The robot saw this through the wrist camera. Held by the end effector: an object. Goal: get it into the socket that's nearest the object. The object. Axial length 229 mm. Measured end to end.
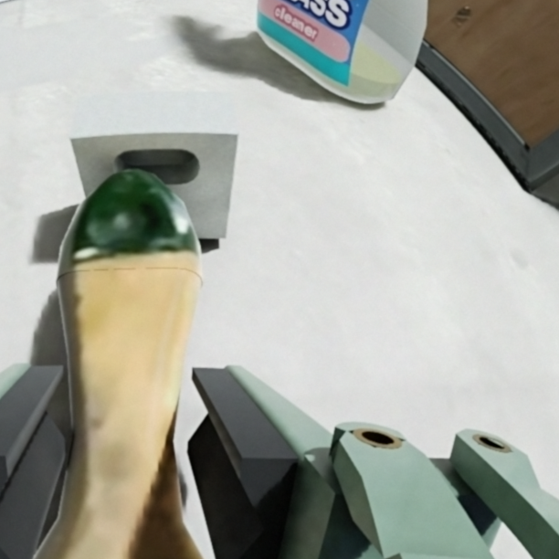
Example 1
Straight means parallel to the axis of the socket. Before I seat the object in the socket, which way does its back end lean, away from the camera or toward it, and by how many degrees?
Away from the camera, by 3 degrees.

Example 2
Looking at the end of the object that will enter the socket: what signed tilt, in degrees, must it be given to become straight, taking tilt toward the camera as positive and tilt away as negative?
-3°

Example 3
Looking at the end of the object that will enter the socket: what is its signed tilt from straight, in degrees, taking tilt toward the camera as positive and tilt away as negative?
3°

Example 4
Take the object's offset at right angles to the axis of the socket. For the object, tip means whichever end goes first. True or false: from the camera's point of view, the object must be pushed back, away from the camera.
False

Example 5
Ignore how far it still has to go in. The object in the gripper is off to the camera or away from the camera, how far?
Away from the camera, 1.5 mm.

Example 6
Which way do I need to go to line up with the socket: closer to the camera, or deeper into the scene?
Closer to the camera.

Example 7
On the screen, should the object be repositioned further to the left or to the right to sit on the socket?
It should be repositioned further to the right.

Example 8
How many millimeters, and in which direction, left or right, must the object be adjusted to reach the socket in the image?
6.9 mm, right
